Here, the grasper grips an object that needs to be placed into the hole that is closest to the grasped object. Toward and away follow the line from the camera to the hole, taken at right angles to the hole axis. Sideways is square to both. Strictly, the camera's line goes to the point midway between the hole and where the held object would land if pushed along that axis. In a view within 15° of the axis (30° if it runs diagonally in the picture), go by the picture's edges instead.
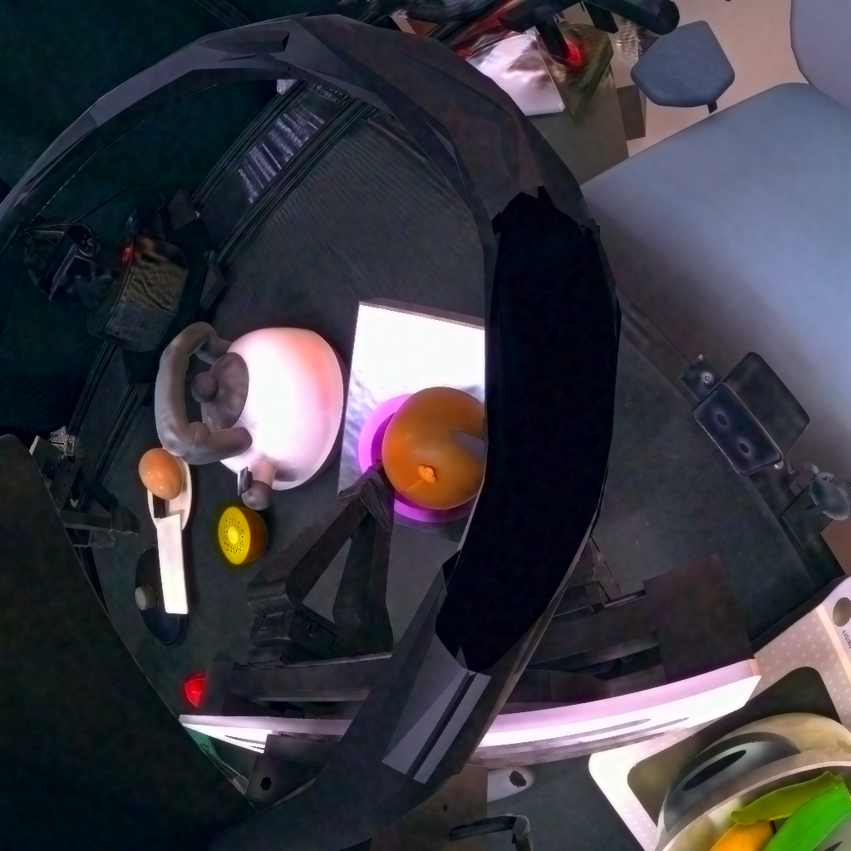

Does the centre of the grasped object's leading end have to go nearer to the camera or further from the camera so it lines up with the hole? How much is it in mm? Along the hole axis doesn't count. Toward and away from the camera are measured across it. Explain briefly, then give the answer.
Leading end at (446,439), hole at (425,461)
Gap along the axis ≈ 0.4 mm
Pushed straight in, it lands at (447,438)
Its miss has a component of 30.8 px nearer to the camera
Scale that way ≈ 2.12 px/mm
Offset = 30.8 / 2.12 = 14.5 mm
Answer: 14.5 mm further
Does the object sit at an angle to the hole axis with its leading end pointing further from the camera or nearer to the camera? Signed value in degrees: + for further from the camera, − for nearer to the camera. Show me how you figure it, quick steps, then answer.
Leading end at (446,439)
30 mm back along its center line: (429,470)
If it were straight, that would be at (429,470)
The difference has a component of 0.2 px further from the camera
At about 2.48 px/mm, that's 0.2 / 2.48 = 0.1 mm
Its back end leans asin(0.1 / 30) = 0° that way
Answer: 0
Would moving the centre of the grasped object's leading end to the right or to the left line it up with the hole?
Left
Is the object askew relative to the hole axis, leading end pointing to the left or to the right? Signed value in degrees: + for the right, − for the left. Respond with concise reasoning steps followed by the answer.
Leading end at (446,439)
30 mm back along its center line: (429,470)
If it were straight, that would be at (429,470)
The difference has a component of 0.5 px to the right
At about 2.85 px/mm, that's 0.5 / 2.85 = 0.2 mm
Its back end leans asin(0.2 / 30) = 0° that way
Answer: 0
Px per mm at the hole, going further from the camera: 2.0
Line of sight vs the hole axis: 29 deg
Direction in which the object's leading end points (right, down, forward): [0.25, -0.34, 0.91]
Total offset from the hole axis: 14.9 mm
